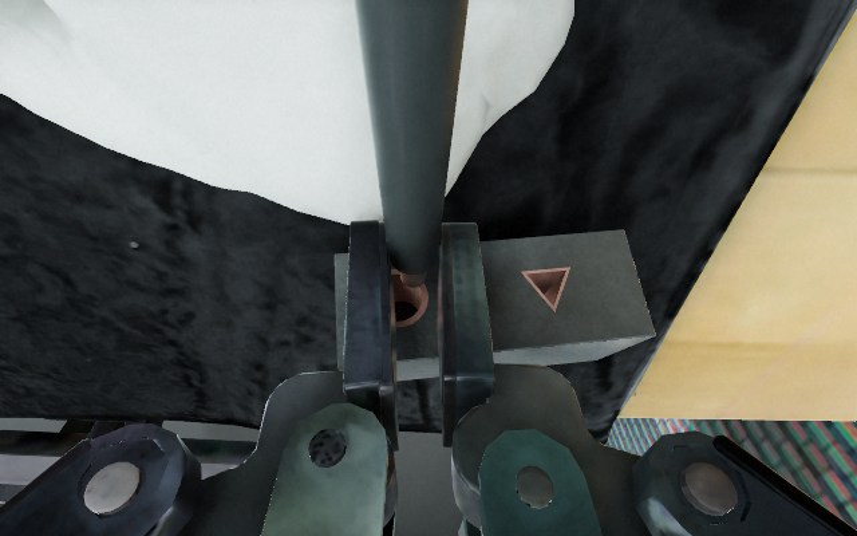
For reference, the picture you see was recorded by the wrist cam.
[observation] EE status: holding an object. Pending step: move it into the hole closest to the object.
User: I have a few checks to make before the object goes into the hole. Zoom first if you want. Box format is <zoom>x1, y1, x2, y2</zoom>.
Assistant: <zoom>330, 170, 520, 360</zoom>
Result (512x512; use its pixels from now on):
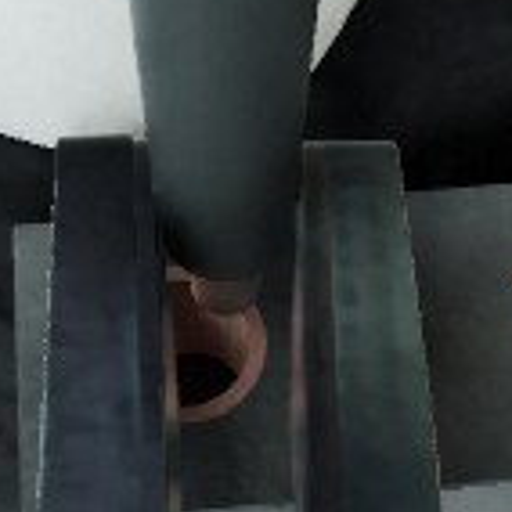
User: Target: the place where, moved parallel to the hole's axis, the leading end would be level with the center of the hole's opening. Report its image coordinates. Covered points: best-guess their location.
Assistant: (226, 286)
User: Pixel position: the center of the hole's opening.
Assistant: (183, 342)
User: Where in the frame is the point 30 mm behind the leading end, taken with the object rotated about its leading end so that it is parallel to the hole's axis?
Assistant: (223, 113)
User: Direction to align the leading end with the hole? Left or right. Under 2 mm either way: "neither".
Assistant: left
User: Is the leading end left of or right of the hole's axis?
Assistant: right
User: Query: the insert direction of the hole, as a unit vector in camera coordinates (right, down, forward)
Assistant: [-0.03, 0.36, 0.93]
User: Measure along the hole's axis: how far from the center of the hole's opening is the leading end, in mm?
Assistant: 0.6 mm
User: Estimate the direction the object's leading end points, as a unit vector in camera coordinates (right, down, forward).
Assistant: [-0.03, 0.38, 0.92]
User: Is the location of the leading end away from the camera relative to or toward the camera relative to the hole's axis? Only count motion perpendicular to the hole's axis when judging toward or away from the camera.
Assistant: away
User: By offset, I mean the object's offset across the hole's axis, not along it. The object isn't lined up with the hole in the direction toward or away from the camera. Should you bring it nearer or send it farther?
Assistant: Nearer
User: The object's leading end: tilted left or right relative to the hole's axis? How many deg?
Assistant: left, 0.3 deg
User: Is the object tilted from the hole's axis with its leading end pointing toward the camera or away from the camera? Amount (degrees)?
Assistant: toward, 1.0 deg
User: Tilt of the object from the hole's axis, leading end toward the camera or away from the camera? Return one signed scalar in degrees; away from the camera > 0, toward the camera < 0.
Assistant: -1.0
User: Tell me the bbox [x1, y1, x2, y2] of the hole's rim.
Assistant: [116, 279, 249, 407]
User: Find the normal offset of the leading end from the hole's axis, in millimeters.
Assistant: 6.2 mm
